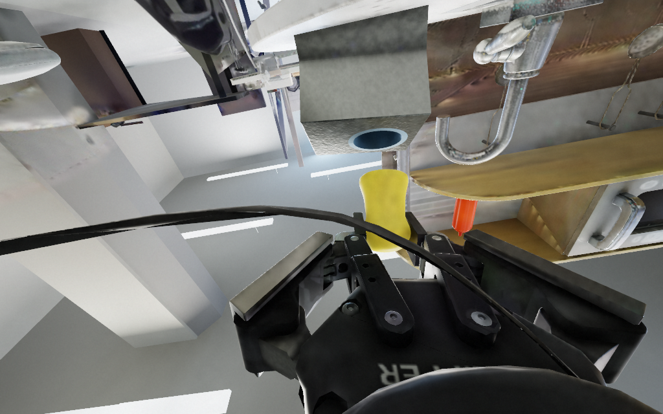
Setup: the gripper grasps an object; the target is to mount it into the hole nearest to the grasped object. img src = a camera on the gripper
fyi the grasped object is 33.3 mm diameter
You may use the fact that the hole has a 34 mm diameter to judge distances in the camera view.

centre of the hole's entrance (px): x=376, y=140
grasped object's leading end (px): x=382, y=177
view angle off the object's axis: 71 degrees
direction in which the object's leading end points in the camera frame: [0.00, -0.98, 0.21]
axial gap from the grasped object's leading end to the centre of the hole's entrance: 26.6 mm
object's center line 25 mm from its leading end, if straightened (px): x=384, y=212
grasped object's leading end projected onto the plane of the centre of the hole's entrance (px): x=380, y=140

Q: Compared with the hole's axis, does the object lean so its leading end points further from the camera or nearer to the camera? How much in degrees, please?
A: further, 7 degrees
